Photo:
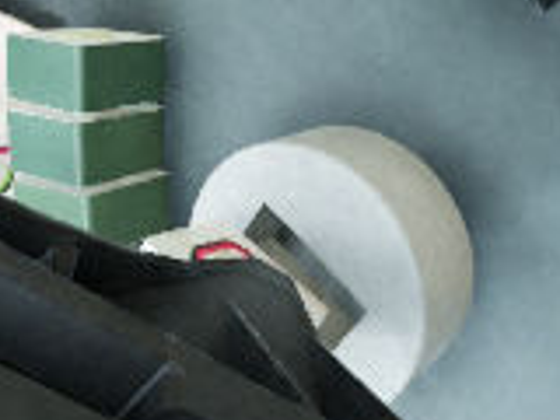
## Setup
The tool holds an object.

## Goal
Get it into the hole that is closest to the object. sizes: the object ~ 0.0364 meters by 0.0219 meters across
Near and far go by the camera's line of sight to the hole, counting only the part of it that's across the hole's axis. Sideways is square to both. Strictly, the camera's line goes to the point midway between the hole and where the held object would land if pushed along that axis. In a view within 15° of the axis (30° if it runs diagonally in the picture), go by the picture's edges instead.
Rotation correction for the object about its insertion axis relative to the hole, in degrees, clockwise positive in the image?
+5

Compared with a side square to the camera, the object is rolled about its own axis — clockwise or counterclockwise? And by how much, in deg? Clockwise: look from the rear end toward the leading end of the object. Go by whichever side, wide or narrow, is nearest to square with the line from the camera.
Counterclockwise, 25°

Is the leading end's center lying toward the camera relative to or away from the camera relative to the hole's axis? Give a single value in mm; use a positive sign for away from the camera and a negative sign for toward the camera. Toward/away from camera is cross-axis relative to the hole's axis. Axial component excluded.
+7.7

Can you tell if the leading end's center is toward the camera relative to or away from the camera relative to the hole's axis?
Away

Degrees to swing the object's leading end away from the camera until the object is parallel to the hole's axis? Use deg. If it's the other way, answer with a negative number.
-16

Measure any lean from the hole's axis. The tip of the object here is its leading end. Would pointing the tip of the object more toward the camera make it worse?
No

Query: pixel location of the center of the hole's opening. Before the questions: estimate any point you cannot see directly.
(292, 283)

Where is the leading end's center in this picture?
(252, 293)

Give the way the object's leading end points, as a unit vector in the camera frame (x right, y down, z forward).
[0.43, -0.02, 0.90]

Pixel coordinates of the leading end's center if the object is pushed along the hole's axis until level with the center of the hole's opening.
(268, 285)
